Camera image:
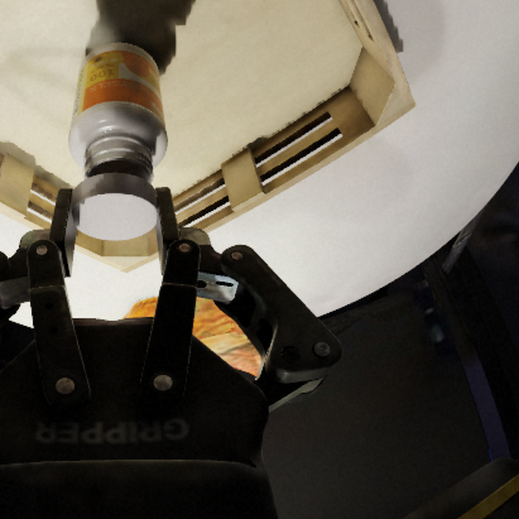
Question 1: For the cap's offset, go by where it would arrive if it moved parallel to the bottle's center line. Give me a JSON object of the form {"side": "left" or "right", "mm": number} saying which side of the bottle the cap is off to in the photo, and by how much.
{"side": "left", "mm": 2}
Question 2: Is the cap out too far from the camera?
No
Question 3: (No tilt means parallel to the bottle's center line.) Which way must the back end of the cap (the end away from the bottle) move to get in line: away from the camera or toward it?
Toward it
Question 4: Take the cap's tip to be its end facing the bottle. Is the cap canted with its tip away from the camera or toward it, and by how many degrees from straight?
Tip toward the camera, 3°
